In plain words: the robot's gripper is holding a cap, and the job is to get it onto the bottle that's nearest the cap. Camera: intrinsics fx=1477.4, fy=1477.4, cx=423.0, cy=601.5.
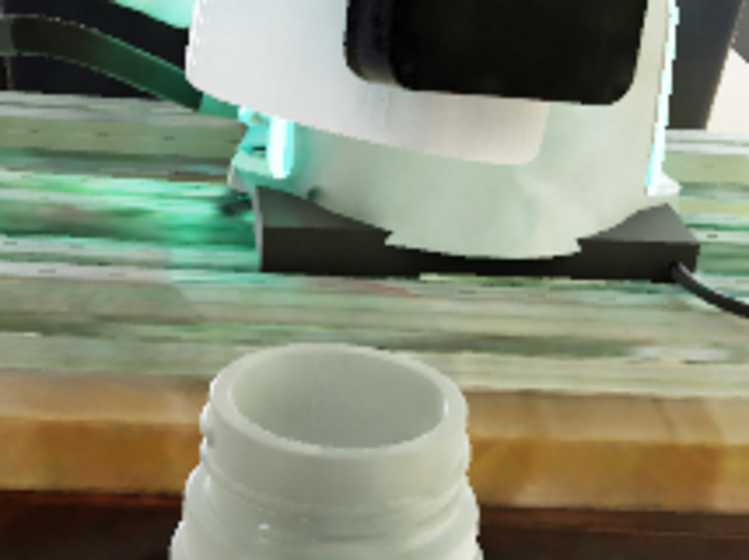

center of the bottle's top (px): [338, 395]
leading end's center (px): [361, 122]
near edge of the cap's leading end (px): [365, 142]
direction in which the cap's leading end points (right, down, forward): [-0.22, 0.90, 0.37]
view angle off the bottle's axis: 64°
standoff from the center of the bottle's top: 28 mm
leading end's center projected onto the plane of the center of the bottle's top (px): [341, 415]
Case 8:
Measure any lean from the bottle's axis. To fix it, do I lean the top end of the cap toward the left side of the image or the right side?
Left side
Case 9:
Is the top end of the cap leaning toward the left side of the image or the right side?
Right side
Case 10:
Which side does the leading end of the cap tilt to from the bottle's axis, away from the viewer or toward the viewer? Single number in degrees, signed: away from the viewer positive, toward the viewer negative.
-11
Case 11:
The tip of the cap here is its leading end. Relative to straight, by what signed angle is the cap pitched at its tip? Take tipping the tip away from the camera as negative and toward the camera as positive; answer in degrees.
+11°
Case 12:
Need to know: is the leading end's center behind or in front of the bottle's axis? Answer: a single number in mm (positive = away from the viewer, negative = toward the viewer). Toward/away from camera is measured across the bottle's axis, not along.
-4
